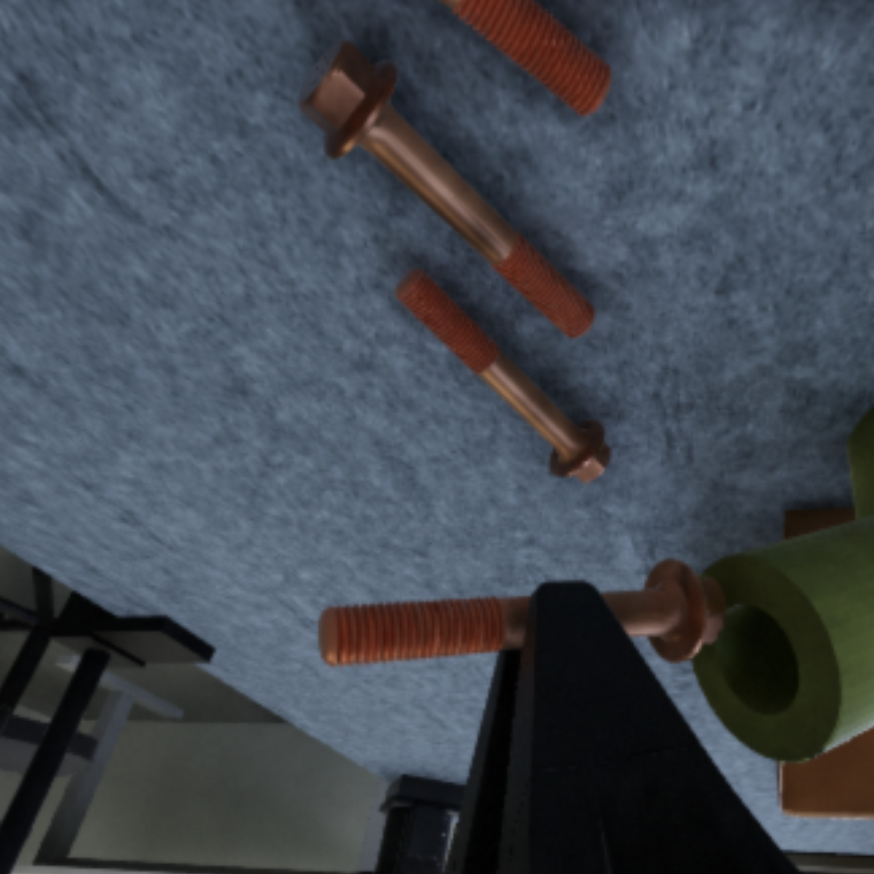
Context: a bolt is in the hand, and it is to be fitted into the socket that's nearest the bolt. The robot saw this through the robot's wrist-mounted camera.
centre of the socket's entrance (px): [754, 659]
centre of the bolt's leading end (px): [706, 608]
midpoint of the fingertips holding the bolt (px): [543, 598]
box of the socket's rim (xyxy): [715, 603, 799, 715]
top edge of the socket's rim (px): [734, 605]
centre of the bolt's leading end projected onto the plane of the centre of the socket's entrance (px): [720, 603]

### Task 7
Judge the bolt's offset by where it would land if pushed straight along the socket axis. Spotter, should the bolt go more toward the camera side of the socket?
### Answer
Yes
